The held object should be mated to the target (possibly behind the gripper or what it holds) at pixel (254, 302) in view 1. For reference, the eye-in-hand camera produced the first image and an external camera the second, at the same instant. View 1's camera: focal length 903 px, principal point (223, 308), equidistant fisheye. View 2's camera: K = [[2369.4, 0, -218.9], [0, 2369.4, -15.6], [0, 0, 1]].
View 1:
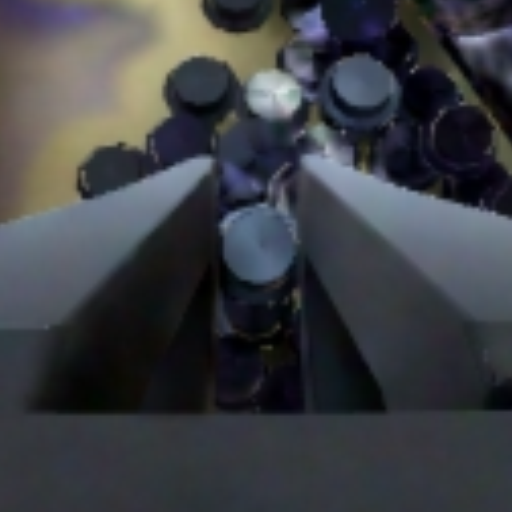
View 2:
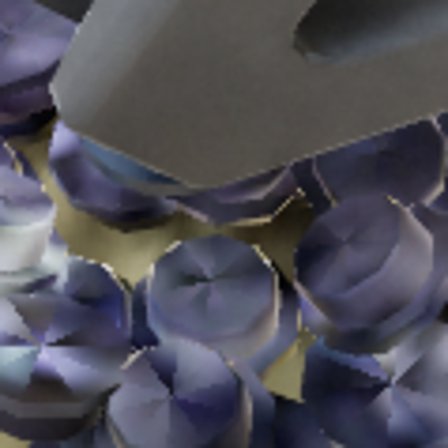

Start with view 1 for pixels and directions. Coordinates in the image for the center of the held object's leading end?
(258, 257)
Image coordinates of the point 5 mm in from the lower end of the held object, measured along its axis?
(258, 247)
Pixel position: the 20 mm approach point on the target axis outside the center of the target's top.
(256, 265)
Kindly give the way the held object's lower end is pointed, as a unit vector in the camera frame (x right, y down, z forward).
[0.03, 0.19, 0.98]
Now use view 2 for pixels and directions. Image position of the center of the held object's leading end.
(171, 122)
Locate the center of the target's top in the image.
(210, 281)
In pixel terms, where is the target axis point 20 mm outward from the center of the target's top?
(192, 105)
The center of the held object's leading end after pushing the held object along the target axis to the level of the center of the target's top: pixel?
(189, 283)
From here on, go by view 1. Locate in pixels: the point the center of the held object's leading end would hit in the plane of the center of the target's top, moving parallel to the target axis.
(256, 292)
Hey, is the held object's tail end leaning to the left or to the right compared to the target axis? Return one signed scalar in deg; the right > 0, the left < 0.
0
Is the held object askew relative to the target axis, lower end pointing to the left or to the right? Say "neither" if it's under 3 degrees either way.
neither
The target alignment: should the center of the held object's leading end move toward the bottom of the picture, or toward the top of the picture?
Down
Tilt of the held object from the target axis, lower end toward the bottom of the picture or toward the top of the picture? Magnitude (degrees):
Up, 2 degrees
